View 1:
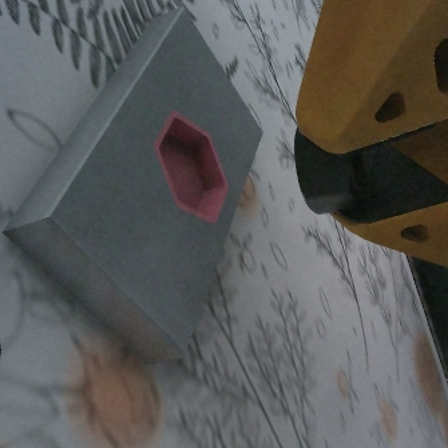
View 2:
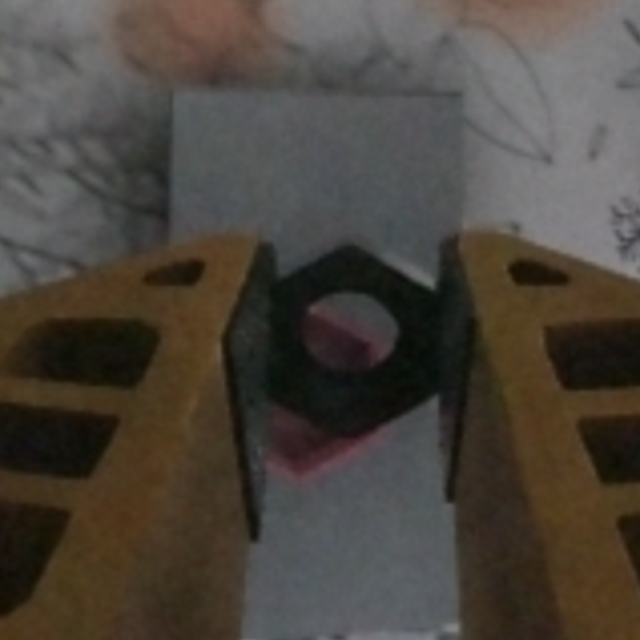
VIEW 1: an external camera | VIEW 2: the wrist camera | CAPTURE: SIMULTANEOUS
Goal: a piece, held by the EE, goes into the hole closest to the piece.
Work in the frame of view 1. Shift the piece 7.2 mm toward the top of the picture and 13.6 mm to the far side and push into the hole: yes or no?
No. Tilt the piece's rear end 8.7° toward the top of the picture and 8.6° to the near side, pivoting on its leading end. Then make that move, and slide it straight in.

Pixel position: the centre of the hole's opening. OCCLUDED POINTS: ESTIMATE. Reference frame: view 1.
(194, 168)

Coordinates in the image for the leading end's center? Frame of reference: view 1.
(306, 167)

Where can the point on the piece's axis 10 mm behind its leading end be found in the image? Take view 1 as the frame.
(354, 161)

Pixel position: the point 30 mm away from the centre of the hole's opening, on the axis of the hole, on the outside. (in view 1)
(305, 132)

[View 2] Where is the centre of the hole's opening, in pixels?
(300, 393)

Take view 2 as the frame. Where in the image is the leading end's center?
(350, 323)

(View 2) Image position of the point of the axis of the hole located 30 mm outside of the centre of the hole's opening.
(337, 453)

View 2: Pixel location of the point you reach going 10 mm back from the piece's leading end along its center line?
(348, 345)

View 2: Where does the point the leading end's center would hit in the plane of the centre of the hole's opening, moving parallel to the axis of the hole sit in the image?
(305, 285)

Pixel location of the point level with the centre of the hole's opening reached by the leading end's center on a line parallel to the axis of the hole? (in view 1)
(172, 208)

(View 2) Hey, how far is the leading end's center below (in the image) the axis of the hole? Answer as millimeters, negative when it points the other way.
-15.4

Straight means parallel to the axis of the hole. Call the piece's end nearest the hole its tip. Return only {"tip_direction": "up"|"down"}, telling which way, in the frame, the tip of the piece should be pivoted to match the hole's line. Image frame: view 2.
{"tip_direction": "down"}

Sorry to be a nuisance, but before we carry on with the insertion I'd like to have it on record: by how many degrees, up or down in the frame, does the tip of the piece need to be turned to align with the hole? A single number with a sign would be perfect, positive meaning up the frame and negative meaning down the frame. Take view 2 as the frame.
-2.9°

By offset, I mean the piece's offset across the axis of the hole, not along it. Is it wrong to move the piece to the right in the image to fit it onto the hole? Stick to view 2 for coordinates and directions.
Yes

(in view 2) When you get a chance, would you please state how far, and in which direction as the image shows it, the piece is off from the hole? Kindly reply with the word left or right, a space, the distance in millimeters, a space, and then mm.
right 0.8 mm
